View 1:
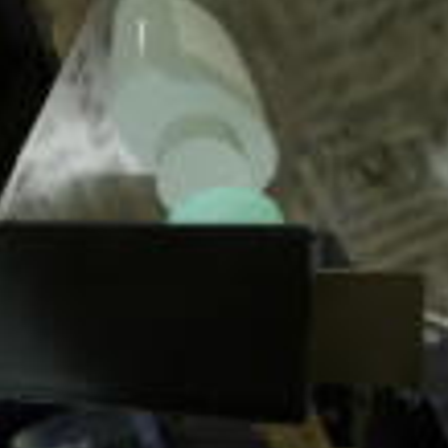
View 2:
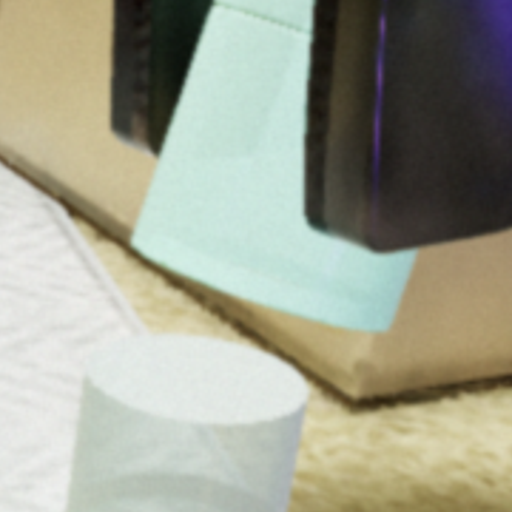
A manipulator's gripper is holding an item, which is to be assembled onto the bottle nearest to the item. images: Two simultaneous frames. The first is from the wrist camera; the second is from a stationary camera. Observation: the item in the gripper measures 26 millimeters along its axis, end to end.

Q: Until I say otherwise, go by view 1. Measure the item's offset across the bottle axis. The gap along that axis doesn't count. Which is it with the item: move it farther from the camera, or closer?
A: Move it closer to the camera, 8.5 mm.
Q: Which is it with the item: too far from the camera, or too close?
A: Too far from the camera, 8.5 mm.
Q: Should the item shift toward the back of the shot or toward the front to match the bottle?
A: Toward the front
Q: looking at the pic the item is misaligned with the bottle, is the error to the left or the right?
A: to the right
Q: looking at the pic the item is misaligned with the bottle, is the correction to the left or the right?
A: to the left
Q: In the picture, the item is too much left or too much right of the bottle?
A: Too much right
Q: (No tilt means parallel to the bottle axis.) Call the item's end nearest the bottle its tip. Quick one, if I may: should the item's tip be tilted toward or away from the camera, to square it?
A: Away
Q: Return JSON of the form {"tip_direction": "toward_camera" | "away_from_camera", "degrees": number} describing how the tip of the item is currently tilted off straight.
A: {"tip_direction": "toward_camera", "degrees": 15.8}
